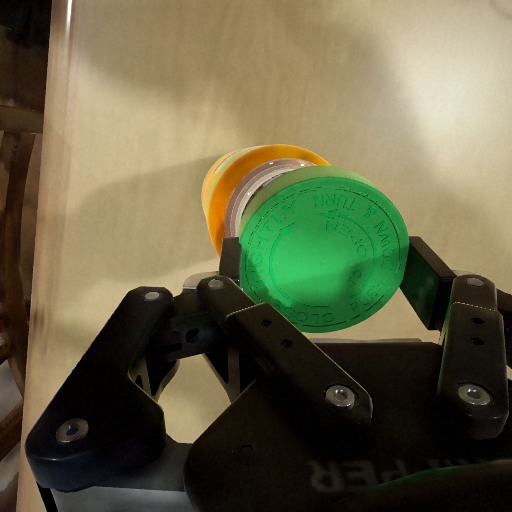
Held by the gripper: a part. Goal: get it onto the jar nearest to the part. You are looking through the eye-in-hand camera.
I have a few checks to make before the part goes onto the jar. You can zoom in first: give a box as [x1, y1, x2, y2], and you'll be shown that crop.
[180, 120, 410, 350]
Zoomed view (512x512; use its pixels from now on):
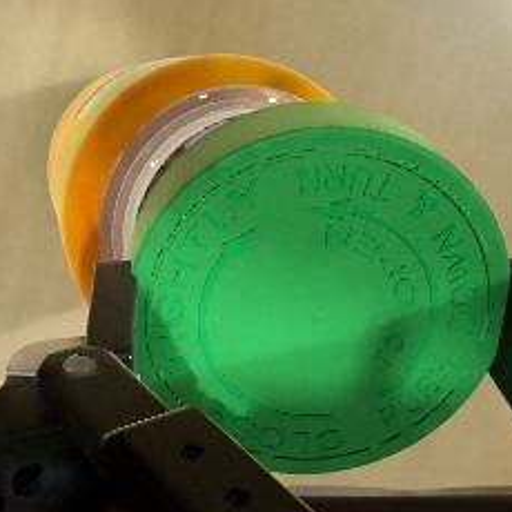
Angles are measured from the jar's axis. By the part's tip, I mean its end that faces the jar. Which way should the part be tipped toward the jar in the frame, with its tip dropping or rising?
dropping
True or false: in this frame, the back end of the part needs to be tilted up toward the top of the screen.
True
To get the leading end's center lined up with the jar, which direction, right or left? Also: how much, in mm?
right, 0.1 mm
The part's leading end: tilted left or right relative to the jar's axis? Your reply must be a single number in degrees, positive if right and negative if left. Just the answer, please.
7
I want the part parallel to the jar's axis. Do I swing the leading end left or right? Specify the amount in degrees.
left, 7°
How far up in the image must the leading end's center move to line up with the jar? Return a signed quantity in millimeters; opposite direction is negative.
0.1
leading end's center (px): (302, 277)
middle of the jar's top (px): (264, 247)
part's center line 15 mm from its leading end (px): (315, 309)
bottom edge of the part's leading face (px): (291, 425)
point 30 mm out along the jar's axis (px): (302, 276)
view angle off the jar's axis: 18°
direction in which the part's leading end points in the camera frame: [-0.02, -0.42, 0.91]
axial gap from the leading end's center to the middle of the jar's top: 30.1 mm
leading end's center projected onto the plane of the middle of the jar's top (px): (263, 248)
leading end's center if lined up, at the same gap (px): (302, 276)
